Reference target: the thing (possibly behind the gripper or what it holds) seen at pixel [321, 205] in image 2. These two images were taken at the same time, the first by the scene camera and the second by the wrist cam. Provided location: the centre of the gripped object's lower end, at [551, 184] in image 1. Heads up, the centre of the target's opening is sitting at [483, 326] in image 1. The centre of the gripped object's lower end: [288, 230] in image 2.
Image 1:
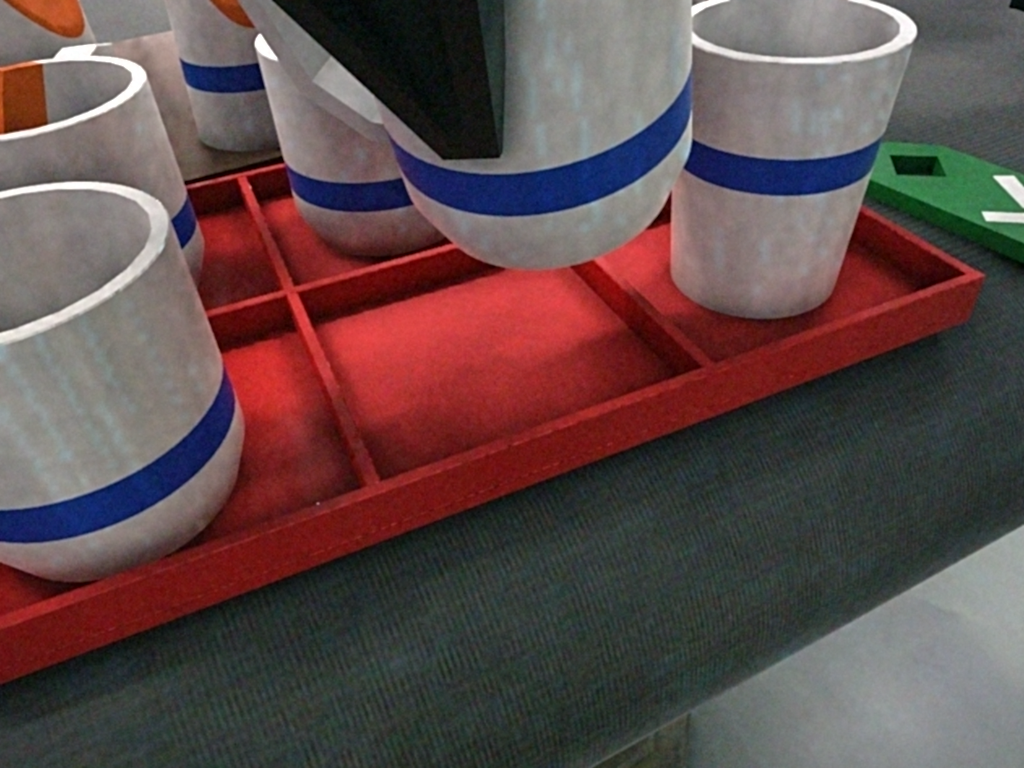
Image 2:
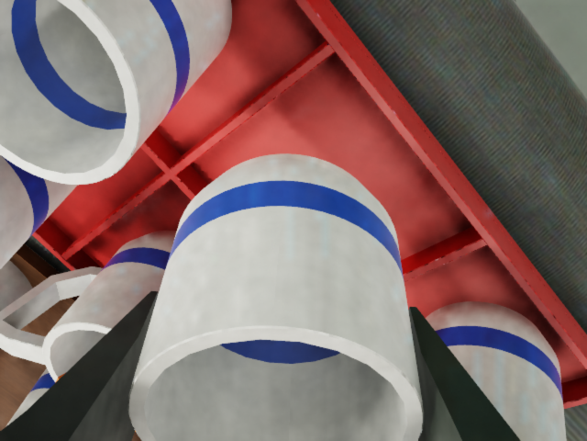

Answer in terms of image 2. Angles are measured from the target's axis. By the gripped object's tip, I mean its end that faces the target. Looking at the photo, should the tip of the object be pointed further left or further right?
It should be pointed further right.
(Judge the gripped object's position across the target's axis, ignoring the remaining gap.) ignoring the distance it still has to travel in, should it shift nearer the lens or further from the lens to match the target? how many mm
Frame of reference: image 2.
further from the lens, 17 mm
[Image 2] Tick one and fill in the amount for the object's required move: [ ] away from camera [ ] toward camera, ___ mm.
Away from camera, 17 mm
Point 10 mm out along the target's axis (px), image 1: [480, 291]
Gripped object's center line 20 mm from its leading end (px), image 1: [536, 99]
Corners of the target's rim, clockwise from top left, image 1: [296, 291], [553, 220], [705, 367], [380, 482]
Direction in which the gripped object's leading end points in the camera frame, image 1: [0.18, 0.59, 0.79]
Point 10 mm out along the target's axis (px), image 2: [313, 222]
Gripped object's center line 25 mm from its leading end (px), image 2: [283, 298]
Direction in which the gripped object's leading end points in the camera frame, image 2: [0.04, -0.63, 0.78]
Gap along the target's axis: 39 mm
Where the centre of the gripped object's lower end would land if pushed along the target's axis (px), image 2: [323, 158]
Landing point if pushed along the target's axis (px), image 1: [555, 338]
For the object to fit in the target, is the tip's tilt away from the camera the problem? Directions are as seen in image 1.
Yes
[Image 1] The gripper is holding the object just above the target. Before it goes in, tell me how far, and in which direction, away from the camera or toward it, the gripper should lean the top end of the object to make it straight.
12 degrees, away from the camera
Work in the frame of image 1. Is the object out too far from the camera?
No
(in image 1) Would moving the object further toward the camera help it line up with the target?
No
